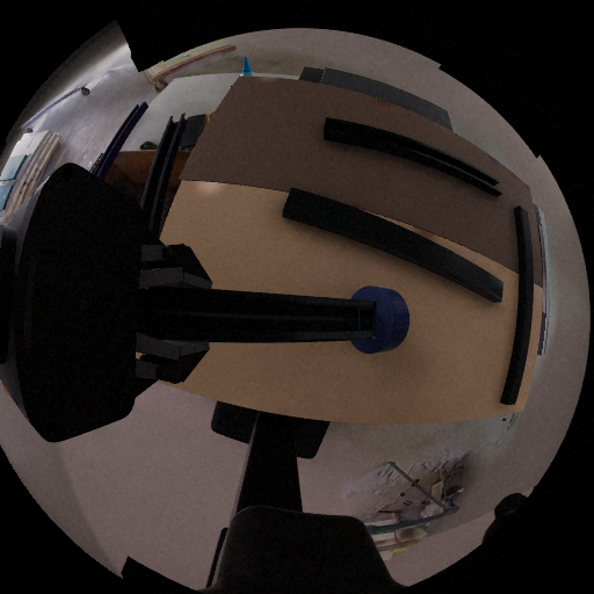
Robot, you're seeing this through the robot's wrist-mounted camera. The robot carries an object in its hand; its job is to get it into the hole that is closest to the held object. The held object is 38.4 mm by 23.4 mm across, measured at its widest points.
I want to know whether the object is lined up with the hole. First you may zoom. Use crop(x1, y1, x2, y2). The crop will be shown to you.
crop(250, 180, 480, 410)
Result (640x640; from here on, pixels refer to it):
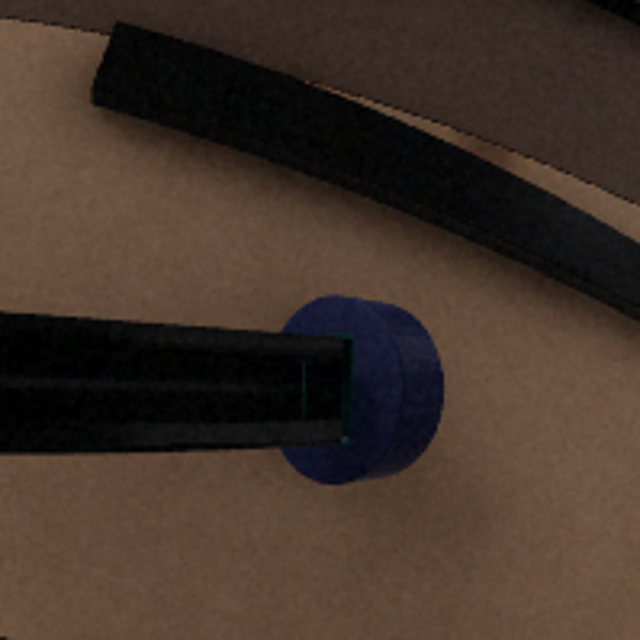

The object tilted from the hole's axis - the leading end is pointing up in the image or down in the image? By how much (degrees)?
0°

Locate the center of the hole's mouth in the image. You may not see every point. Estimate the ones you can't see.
[327, 390]

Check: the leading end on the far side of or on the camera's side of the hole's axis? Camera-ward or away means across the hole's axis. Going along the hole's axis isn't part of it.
camera's side

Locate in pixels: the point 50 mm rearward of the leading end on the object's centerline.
[207, 389]

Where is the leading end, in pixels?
[321, 391]

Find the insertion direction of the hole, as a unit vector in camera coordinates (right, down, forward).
[0.86, 0.07, 0.50]

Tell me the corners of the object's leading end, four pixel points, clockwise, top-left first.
[301, 341], [342, 337], [341, 445], [300, 441]

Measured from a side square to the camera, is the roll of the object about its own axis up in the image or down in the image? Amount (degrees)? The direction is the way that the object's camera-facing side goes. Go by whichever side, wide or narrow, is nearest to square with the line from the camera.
up, 1°

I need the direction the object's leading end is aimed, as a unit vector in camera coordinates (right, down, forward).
[0.91, 0.06, 0.42]

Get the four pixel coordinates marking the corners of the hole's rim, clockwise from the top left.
[306, 340], [352, 338], [349, 443], [303, 438]

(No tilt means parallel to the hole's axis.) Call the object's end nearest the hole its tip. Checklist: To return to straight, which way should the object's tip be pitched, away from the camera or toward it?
The tip should be pitched 5° away from the camera.

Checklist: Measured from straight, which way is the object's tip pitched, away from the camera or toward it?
The tip is pitched 5° toward the camera.

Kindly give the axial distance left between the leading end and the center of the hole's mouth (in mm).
12 mm

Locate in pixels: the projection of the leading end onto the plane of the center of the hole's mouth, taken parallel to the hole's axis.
[341, 391]

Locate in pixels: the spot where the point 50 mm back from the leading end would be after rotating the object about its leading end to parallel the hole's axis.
[215, 390]
